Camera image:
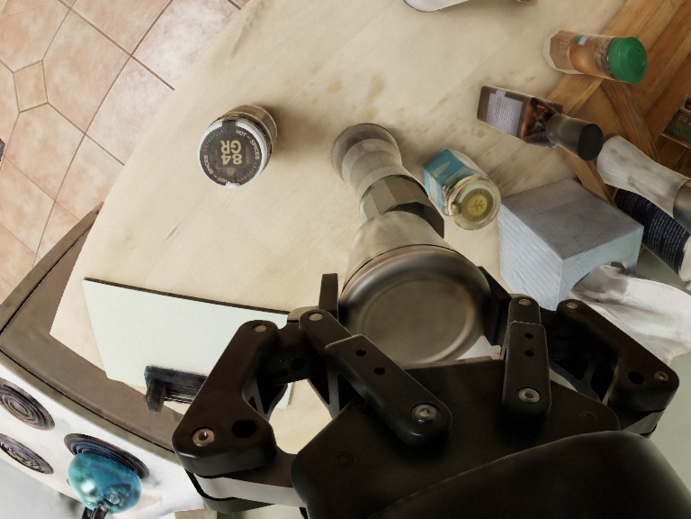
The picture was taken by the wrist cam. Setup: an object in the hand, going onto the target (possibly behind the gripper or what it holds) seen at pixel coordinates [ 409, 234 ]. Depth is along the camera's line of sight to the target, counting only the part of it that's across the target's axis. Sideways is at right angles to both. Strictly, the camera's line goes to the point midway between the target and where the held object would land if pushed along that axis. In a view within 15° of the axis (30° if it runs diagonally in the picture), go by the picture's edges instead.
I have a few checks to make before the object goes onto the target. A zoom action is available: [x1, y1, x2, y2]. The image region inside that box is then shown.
[260, 180, 470, 390]
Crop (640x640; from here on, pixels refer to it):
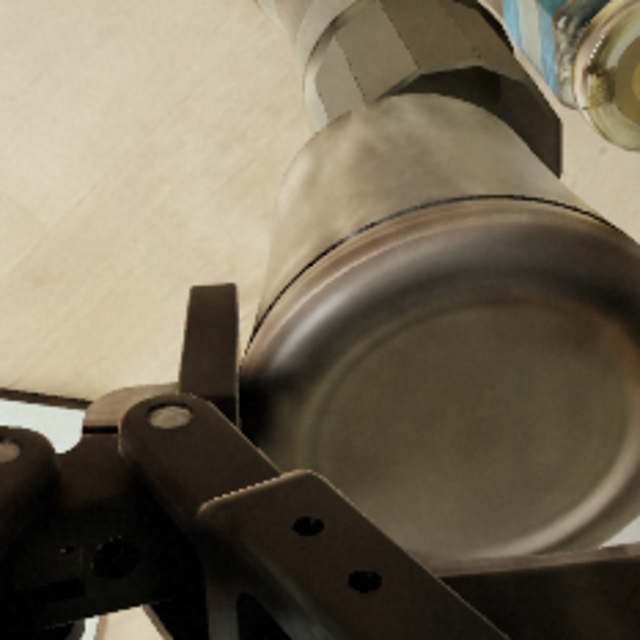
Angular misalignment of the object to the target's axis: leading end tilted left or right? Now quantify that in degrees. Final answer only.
Right, 2 degrees
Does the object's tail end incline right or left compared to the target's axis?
Left
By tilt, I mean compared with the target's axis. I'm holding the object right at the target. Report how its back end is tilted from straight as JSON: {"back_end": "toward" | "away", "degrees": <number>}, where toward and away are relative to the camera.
{"back_end": "toward", "degrees": 4}
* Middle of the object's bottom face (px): (409, 219)
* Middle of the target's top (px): (456, 165)
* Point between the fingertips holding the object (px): (433, 316)
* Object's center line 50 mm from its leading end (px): (464, 390)
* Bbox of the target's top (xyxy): [343, 58, 563, 263]
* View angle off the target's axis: 32 degrees
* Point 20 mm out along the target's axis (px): (485, 221)
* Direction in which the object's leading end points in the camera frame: [-0.04, -0.49, 0.87]
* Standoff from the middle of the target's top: 10.6 mm
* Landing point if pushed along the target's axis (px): (397, 190)
